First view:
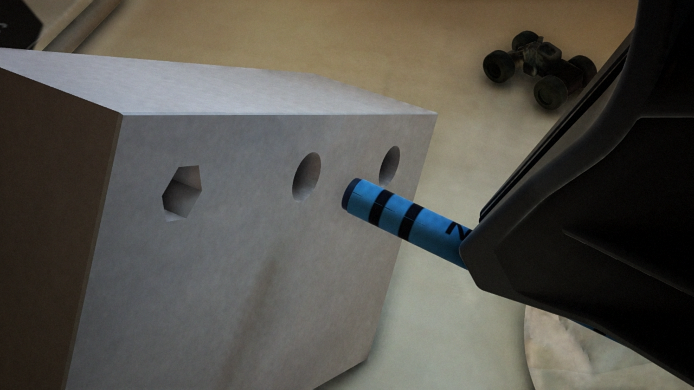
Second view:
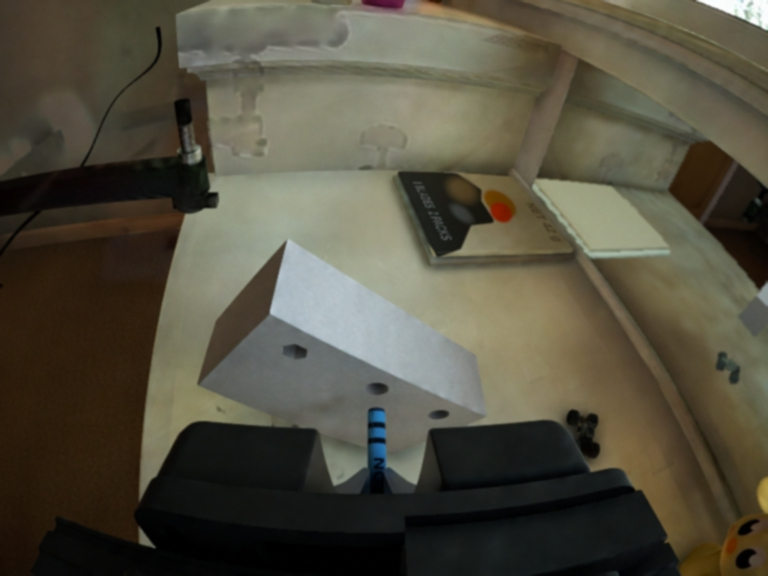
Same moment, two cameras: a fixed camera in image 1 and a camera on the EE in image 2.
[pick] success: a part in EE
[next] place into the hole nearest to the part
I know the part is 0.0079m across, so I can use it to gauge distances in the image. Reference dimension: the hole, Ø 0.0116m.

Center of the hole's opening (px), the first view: (306, 177)
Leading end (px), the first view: (348, 192)
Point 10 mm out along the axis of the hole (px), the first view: (346, 192)
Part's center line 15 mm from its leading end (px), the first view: (411, 222)
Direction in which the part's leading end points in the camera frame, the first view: [-0.86, -0.41, 0.29]
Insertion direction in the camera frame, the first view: [-0.86, -0.32, 0.40]
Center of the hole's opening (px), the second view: (376, 389)
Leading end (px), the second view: (376, 409)
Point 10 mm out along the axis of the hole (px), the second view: (376, 408)
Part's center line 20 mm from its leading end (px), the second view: (376, 452)
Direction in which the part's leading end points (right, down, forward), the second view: [-0.01, -0.81, 0.59]
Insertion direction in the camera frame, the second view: [-0.02, -0.72, 0.69]
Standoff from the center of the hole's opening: 10.8 mm
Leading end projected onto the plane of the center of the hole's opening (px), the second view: (376, 388)
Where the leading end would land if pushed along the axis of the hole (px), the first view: (306, 176)
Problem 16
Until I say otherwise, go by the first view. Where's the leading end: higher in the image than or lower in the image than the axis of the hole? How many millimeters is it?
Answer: 0.1 mm higher
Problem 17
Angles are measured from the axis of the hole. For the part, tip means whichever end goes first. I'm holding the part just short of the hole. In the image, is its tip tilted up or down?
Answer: Up
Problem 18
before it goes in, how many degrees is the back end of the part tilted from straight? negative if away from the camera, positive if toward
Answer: -7°
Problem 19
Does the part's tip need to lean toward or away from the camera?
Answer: It needs to lean away from the camera.
